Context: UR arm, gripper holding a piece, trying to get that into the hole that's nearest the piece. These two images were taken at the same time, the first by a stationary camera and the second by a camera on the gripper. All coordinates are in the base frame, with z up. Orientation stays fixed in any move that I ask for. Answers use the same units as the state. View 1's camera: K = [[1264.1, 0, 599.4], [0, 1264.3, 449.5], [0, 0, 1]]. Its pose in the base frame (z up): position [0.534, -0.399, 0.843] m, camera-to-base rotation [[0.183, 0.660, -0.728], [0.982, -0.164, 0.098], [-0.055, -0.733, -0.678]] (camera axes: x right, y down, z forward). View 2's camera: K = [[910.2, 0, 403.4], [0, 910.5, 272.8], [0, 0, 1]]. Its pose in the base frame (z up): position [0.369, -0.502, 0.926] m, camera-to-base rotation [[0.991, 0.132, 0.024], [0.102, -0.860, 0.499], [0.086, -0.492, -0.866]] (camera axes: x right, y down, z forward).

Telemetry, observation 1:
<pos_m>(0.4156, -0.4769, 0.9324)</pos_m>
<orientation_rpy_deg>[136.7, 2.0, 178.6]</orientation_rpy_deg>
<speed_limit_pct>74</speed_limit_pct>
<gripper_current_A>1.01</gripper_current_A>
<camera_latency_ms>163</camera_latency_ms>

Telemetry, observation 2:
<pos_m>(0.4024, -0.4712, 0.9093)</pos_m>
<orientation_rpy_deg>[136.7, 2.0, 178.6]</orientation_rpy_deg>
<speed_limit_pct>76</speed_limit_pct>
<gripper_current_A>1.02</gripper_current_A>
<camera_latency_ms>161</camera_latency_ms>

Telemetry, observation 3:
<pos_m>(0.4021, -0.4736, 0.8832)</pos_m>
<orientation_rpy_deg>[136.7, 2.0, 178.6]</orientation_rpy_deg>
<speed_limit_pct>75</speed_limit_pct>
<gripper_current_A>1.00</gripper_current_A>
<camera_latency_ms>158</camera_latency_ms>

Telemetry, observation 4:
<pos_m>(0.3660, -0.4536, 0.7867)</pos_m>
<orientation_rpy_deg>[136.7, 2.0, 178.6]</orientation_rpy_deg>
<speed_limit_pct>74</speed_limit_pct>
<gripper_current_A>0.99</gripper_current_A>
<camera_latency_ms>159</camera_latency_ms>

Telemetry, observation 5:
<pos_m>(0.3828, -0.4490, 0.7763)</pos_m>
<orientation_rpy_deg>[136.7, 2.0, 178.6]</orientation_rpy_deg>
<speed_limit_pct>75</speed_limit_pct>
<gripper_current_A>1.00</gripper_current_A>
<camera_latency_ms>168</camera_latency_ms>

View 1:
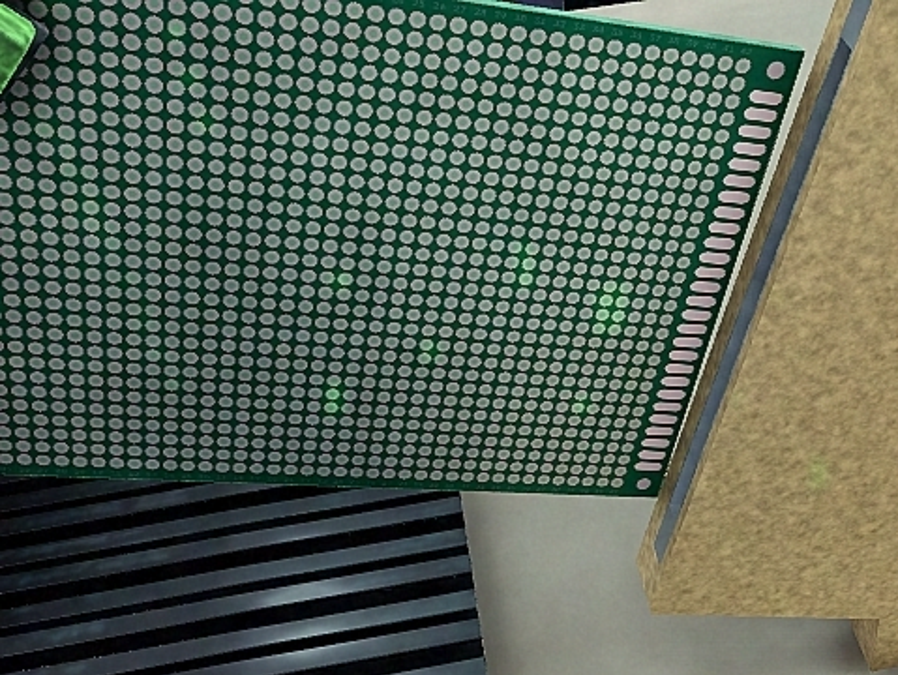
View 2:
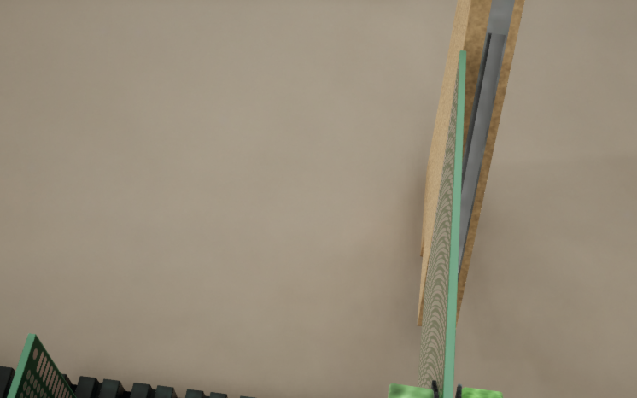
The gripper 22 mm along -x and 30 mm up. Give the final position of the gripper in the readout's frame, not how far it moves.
(0.3608, -0.4490, 0.8063)
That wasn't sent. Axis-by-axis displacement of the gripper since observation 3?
(-0.0193, 0.0246, -0.1069)
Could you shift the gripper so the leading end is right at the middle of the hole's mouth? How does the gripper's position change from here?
(0.0067, 0.0022, 0.0025)
